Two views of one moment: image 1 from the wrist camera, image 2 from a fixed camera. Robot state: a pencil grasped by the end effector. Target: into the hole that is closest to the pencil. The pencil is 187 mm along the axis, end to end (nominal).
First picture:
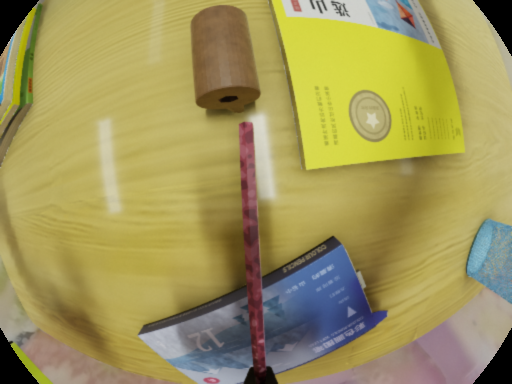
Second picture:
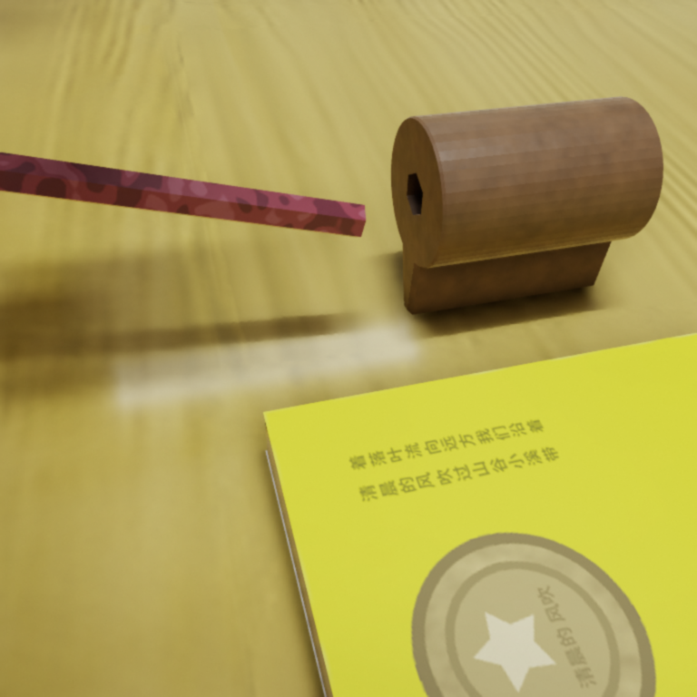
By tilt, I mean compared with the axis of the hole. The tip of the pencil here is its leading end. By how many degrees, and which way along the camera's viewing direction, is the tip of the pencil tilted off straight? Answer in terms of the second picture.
4° away from the camera

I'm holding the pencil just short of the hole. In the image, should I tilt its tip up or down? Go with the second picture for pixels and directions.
Up

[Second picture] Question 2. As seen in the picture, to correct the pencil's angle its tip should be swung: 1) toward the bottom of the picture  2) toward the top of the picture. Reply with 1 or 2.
2

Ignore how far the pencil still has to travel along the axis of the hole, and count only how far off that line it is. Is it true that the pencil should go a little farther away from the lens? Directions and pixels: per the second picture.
Yes

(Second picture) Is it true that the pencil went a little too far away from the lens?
No

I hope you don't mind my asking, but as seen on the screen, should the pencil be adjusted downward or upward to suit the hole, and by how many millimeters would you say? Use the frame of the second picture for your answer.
Upward, 4.0 mm

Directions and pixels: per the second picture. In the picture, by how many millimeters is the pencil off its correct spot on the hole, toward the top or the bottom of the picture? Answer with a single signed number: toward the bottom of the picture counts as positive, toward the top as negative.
+4.0 mm

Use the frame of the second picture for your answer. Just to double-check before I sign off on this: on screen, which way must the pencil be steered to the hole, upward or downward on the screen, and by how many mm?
Upward, 4.0 mm
